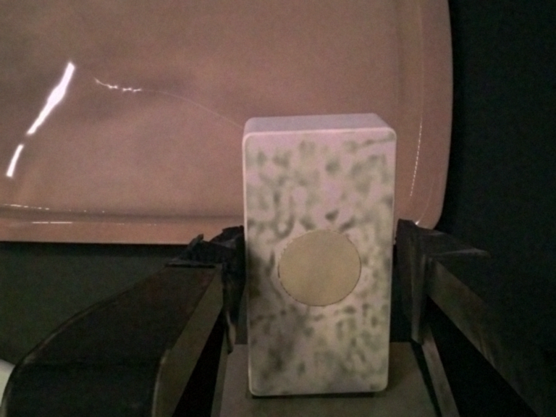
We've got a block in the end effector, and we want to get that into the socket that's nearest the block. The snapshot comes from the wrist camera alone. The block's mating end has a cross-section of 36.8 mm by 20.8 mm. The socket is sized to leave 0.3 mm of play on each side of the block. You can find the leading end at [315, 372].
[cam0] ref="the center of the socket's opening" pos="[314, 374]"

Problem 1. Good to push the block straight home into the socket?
Yes. It's lined up and straight, so guide it straight in.
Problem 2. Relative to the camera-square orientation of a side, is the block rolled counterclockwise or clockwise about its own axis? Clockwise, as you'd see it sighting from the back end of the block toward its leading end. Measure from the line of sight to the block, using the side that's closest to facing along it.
counterclockwise
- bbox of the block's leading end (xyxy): [250, 349, 387, 397]
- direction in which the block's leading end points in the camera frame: [0.03, 0.95, 0.31]
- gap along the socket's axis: 0.4 mm
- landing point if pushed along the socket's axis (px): [315, 373]
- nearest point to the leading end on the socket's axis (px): [314, 373]
